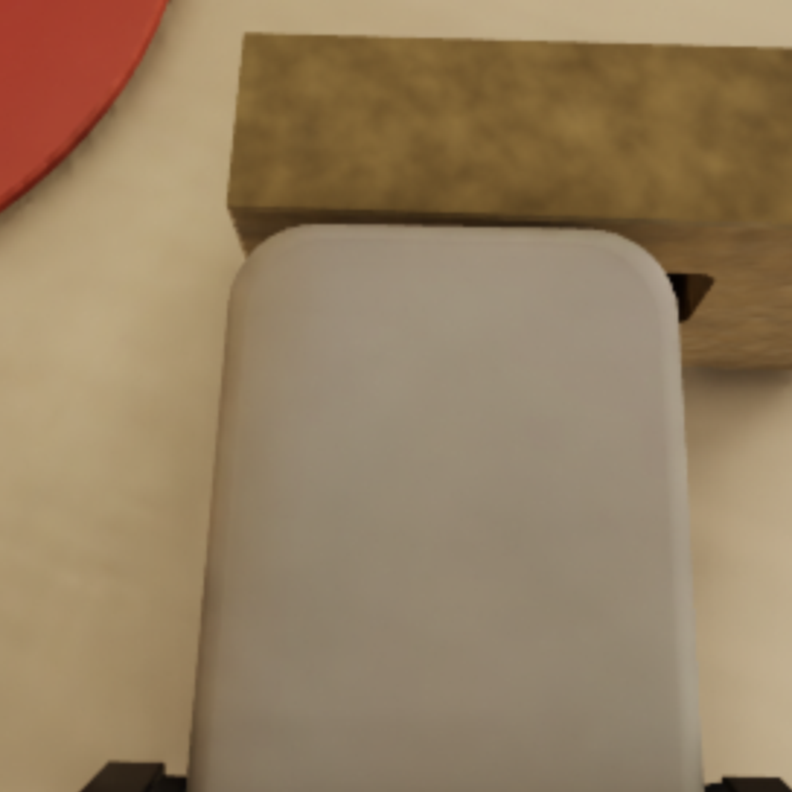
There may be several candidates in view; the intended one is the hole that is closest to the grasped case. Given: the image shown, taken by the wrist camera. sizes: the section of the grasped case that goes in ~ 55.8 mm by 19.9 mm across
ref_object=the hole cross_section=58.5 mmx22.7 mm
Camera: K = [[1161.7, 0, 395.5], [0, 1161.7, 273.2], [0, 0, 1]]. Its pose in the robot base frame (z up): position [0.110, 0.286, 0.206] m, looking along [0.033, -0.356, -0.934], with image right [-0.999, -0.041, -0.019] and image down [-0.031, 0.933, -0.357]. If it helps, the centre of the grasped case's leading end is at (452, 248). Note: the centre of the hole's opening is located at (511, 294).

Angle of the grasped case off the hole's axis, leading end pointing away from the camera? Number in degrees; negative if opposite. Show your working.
If it were straight, the grasped case would be seen about 68° from end-on
It's seen about 68° from end-on
Its rear end leans 68 - 68 = 0°
Answer: 0

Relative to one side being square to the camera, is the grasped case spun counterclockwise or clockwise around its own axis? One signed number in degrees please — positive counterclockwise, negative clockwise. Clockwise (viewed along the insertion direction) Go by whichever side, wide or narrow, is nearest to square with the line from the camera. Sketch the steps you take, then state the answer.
Across its leading end, its midline runs from (283, 245) to (622, 252)
Square to the camera, that would run from (284, 246) to (622, 251)
So it's rolled about 1° clockwise
Answer: -1

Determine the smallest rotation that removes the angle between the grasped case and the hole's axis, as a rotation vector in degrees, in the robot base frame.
[1, 0, 0]

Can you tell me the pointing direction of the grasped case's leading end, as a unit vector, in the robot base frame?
[0.01, -1.00, 0.01]

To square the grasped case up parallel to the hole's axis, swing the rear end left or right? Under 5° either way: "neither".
neither

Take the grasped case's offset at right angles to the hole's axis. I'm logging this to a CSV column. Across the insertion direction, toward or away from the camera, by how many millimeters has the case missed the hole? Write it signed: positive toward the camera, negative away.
26.8

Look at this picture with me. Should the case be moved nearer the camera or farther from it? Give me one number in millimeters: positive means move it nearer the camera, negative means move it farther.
-26.8 mm

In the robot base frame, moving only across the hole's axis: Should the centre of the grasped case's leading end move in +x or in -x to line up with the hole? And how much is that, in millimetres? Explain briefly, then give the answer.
Move right ≈ 8.6 mm, along [-1.00, 0.00, 0.05]
Move away from the camera ≈ 26.8 mm, along [-0.05, 0.00, -1.00]
x: 8.6 × -1.0 + 26.8 × -0.05 = -9.9 mm
Answer: -x, 9.9 mm

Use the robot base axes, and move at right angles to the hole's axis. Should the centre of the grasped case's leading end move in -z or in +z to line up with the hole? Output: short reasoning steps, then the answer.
Move right ≈ 8.6 mm, along [-1.00, 0.00, 0.05]
Move away from the camera ≈ 26.8 mm, along [-0.05, 0.00, -1.00]
z: 8.6 × 0.05 + 26.8 × -1.0 = -26.4 mm
Answer: -z

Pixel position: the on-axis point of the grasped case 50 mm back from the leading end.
(445, 642)

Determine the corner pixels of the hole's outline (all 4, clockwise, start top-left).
(317, 261), (719, 274), (685, 324), (328, 311)

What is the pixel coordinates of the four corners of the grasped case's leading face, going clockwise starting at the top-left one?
(274, 216), (634, 224), (611, 277), (291, 270)

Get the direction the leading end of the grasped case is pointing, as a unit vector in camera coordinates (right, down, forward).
[0.03, -0.94, 0.35]

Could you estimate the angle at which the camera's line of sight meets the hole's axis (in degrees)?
70°

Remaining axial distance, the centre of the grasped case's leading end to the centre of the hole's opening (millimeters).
3.5 mm

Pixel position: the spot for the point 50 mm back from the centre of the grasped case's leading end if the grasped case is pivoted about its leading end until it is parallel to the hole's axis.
(442, 642)

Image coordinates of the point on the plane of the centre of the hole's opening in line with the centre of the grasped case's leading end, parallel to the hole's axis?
(452, 224)
